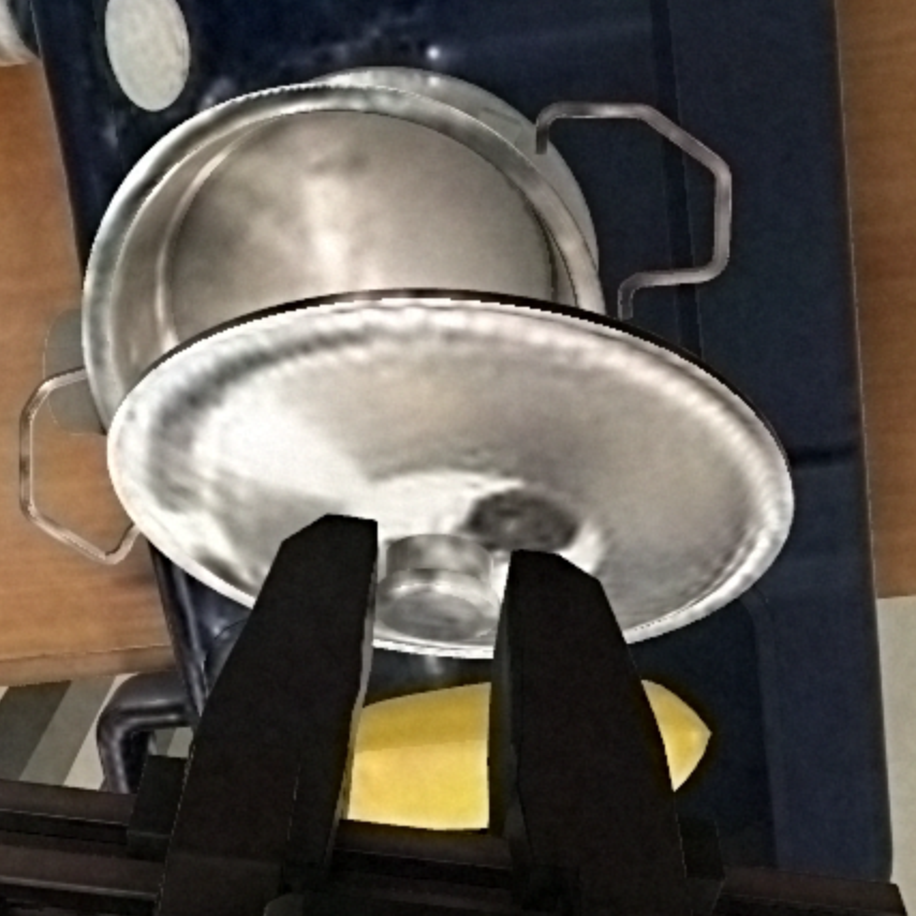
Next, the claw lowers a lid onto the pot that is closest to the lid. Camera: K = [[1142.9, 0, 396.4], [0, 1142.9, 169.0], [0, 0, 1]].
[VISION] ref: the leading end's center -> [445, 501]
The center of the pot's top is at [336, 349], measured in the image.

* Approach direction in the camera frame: [0.07, -0.20, 0.98]
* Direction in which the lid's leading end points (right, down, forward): [0.09, -0.70, 0.71]
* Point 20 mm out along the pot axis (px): [320, 395]
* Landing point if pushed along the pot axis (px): [451, 399]

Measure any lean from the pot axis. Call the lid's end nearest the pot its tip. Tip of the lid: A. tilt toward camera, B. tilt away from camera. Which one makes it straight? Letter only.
B

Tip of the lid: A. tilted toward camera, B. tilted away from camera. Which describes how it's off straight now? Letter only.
A

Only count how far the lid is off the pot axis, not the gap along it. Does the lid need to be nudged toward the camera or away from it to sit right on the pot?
Toward it
